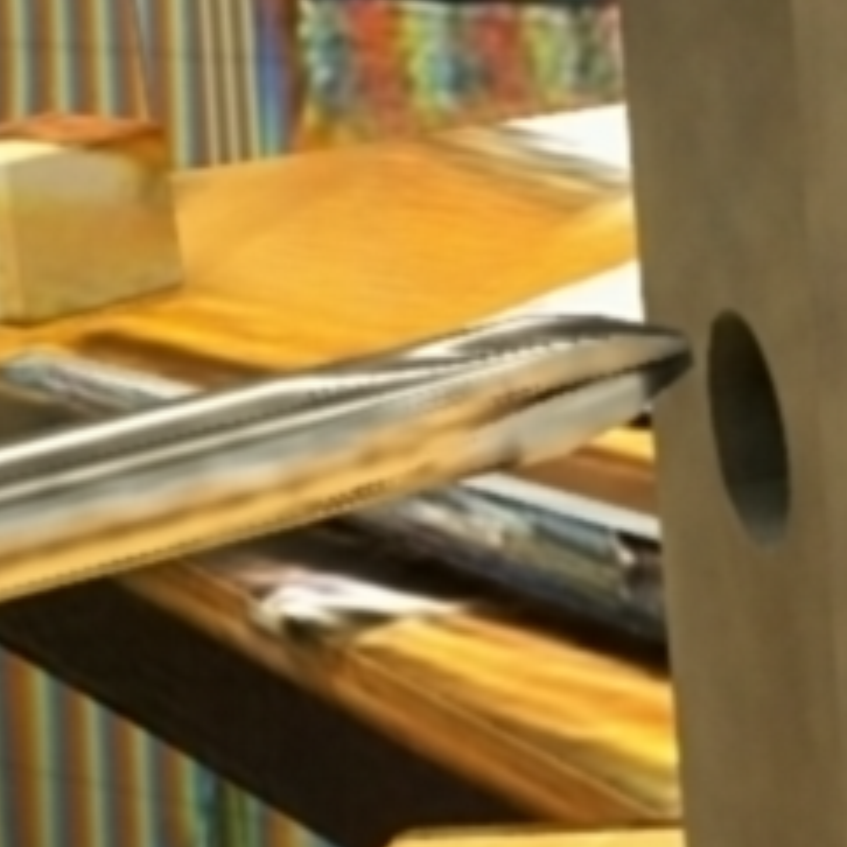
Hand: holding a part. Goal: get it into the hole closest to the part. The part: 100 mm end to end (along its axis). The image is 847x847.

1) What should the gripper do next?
Swing the part's rear end 4° up in the image, pivoting on its leading end. Move the part 0.4 cm down in the image and 0.3 cm away from the camera. Then guide it straight in.
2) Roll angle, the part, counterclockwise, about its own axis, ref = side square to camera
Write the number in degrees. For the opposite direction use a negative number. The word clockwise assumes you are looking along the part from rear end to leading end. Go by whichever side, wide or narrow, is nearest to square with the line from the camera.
-23
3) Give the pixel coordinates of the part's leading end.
(688, 348)
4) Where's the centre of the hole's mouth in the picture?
(747, 432)
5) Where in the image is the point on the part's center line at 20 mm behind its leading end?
(186, 474)
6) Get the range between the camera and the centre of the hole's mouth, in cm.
20.3 cm
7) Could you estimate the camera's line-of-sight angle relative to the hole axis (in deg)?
74°
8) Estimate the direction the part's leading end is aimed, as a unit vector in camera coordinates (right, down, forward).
[0.89, -0.24, 0.39]
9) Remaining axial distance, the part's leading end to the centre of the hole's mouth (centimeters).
0.3 cm
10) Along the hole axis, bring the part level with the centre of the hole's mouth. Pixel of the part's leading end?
(750, 337)
